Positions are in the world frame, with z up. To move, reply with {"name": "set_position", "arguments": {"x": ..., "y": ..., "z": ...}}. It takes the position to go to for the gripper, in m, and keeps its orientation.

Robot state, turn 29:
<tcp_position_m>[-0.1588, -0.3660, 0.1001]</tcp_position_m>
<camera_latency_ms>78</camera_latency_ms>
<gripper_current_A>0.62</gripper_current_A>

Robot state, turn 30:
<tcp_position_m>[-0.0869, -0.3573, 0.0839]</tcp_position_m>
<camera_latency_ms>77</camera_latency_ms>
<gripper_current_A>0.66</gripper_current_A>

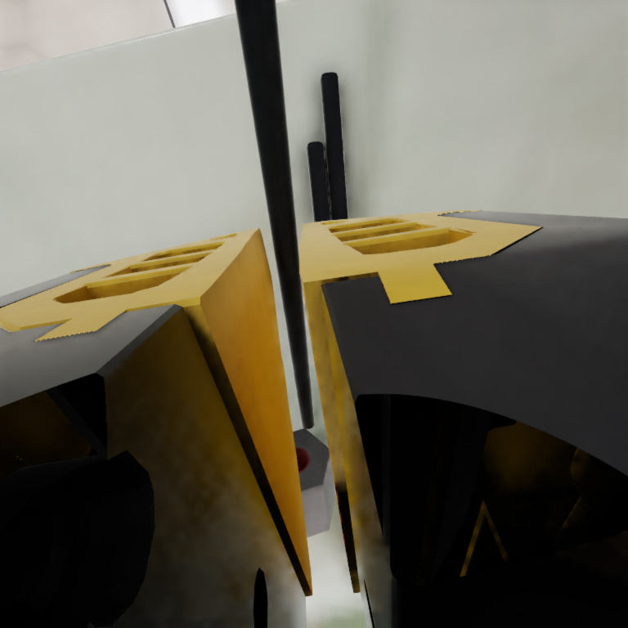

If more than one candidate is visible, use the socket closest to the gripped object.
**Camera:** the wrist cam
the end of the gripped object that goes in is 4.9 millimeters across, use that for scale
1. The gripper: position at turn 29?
[-0.1588, -0.3660, 0.1001]
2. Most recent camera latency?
77 ms
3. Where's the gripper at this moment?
[-0.0869, -0.3573, 0.0839]
